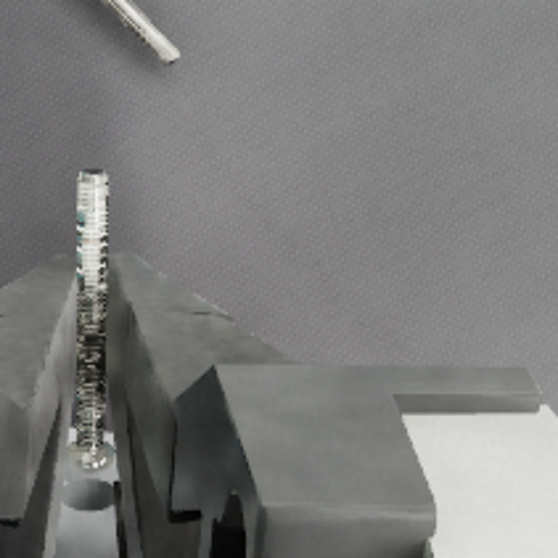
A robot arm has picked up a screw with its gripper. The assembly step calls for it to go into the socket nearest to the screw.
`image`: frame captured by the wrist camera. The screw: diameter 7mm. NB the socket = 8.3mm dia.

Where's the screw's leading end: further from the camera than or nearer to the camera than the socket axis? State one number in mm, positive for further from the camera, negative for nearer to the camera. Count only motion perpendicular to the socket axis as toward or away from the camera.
+4

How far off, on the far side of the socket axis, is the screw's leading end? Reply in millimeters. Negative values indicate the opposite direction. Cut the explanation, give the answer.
+4

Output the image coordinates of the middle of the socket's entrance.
(89, 494)

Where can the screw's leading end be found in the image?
(89, 466)

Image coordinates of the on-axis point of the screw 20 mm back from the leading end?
(91, 337)

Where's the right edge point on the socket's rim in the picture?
(118, 495)

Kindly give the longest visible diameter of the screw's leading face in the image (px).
49 px

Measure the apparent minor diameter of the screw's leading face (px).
25 px

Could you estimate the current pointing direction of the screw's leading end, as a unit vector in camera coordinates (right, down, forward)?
[-0.02, 0.89, 0.46]

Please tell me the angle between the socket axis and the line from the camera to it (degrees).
57°

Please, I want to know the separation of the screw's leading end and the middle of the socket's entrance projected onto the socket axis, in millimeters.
2 mm

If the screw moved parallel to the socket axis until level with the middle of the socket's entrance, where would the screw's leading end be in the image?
(89, 479)

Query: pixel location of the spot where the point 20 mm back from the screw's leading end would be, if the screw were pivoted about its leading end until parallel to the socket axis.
(91, 338)
